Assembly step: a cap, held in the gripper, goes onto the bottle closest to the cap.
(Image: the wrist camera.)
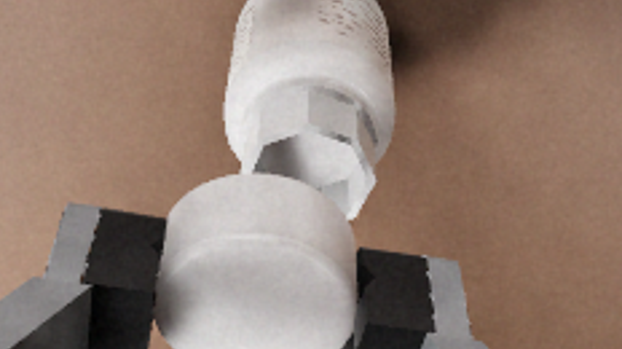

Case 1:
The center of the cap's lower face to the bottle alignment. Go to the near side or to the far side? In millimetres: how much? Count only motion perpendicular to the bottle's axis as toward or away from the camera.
far side, 7 mm
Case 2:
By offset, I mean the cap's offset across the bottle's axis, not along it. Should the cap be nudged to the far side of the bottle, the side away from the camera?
Yes
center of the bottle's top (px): [307, 180]
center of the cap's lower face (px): [258, 247]
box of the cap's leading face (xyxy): [162, 171, 355, 312]
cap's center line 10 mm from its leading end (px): [254, 294]
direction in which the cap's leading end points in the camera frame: [0.05, -0.66, 0.75]
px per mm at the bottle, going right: 5.6
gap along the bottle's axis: 26 mm
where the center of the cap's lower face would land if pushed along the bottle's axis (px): [266, 145]
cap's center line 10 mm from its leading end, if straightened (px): [254, 293]
